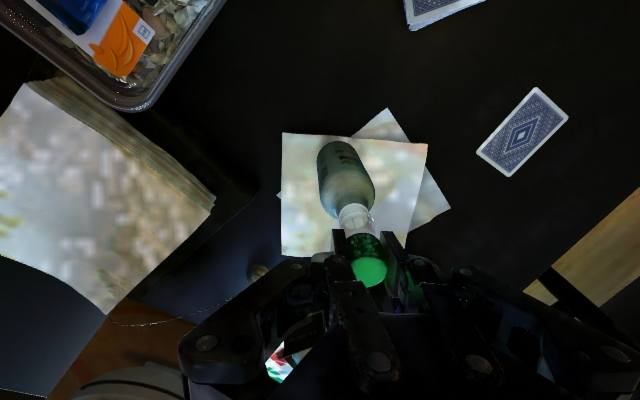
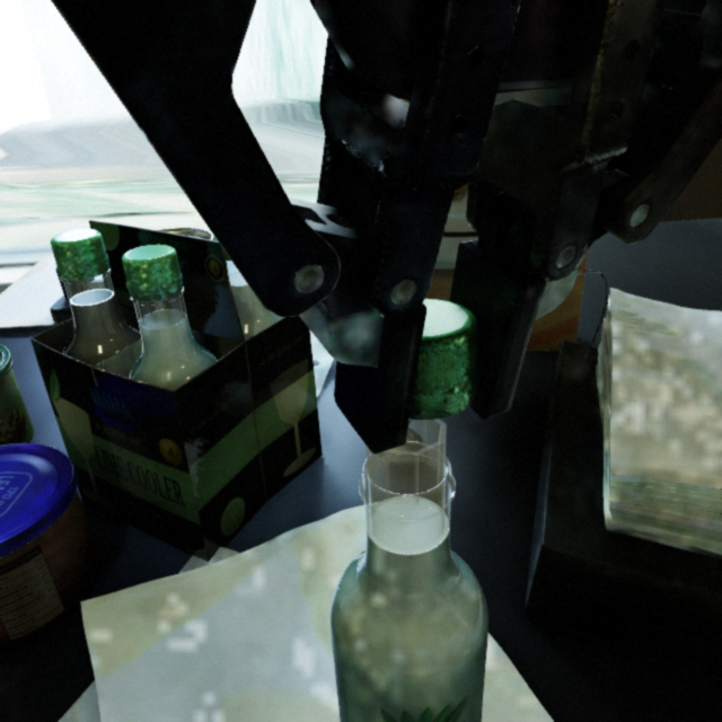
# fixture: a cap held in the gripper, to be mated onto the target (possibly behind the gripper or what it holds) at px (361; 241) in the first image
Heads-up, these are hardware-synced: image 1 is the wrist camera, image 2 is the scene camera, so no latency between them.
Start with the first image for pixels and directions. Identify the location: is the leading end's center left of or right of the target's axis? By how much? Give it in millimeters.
left, 1.9 mm

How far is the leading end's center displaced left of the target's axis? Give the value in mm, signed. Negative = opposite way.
1.9

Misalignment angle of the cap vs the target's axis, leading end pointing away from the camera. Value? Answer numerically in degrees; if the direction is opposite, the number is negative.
-1
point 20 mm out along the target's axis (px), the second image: (405, 361)
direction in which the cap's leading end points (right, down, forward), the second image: [0.05, 0.89, 0.46]
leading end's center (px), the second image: (422, 392)
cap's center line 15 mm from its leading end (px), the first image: (364, 266)
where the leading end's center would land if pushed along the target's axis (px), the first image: (357, 237)
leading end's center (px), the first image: (360, 249)
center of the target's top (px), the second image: (405, 430)
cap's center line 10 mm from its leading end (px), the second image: (422, 355)

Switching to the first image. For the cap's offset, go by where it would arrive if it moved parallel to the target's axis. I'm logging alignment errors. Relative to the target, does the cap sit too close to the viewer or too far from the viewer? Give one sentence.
It sits too close to the viewer.

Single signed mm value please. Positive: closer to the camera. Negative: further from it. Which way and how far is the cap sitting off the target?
3.8

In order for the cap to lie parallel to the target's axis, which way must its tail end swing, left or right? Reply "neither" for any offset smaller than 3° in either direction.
neither
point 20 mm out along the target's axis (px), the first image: (367, 261)
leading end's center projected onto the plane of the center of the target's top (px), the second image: (422, 432)

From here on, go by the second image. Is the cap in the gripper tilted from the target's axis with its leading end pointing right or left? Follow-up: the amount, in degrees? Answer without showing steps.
0°

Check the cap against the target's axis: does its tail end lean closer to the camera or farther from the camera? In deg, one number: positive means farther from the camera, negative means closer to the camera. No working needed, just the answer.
2

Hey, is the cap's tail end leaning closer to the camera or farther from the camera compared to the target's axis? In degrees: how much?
farther, 2°

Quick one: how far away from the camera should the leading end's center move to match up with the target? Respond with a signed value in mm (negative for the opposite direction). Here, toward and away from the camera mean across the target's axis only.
0.9

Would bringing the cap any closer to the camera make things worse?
Yes
